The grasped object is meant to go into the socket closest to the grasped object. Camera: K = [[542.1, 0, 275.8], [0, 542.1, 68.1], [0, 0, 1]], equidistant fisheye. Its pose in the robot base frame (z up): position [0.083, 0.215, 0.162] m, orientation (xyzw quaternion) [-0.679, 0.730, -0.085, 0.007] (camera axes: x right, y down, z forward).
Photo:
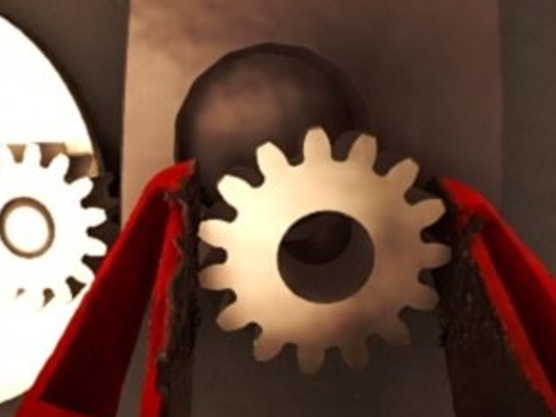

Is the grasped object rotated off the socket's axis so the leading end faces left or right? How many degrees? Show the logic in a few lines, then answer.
Leading end at [315, 229]
20 mm back along its center line: [323, 250]
If it were straight, that would be at [336, 247]
The difference has a component of 12.8 px left
At about 5.8 px/mm, that's 12.8 / 5.8 = 2.2 mm
Its back end leans asin(2.2 / 20) = 6° that way, so its leading end points right
So: 6 degrees right
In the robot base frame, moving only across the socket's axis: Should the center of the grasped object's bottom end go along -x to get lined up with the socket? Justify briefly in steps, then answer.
Move right ≈ -6.9 mm, along [-0.08, -1.00, 0.00]
Move down in the image ≈ -17.9 mm, along [-1.00, 0.08, 0.00]
x: -6.9 × -0.08 + -17.9 × -1.0 = 18.5 mm
So: No
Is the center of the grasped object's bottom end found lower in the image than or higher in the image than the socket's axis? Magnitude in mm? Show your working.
Leading end at [315, 229], socket at [274, 143]
Gap along the axis ≈ 13.9 mm
Pushed straight in, it lands at [304, 220]
Its miss has a component of 77.6 px down in the image
Scale that way ≈ 4.33 px/mm
Offset = 77.6 / 4.33 = 17.9 mm
So: 17.9 mm lower
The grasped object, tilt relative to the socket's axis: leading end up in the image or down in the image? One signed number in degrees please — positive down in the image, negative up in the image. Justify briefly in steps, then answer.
Leading end at [315, 229]
20 mm back along its center line: [323, 250]
If it were straight, that would be at [336, 247]
The difference has a component of 2.4 px down in the image
At about 5.71 px/mm, that's 2.4 / 5.71 = 0.4 mm
Its back end leans asin(0.4 / 20) = 1° that way, so its leading end points up in the image
So: -1
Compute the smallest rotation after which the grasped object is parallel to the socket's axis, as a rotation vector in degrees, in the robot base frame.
[6, 1, 0]
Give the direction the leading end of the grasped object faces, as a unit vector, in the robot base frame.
[0.01, -0.11, -0.99]
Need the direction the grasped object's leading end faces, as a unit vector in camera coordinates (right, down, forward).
[0.01, 0.11, 0.99]
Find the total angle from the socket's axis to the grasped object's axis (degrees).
6
